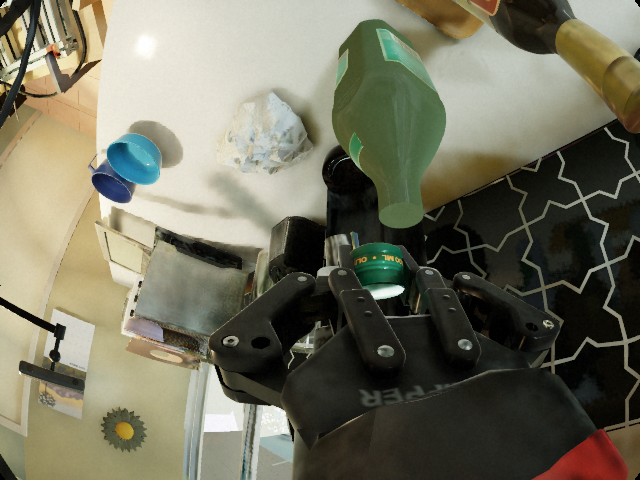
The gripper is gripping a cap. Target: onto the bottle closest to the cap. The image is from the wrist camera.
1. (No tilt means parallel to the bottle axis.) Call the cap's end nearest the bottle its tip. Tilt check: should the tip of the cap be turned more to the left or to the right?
right

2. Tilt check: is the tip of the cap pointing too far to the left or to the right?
left

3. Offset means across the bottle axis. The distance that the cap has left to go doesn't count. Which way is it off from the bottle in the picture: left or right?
Left

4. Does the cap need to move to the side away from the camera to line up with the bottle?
No

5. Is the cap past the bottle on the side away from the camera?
Yes
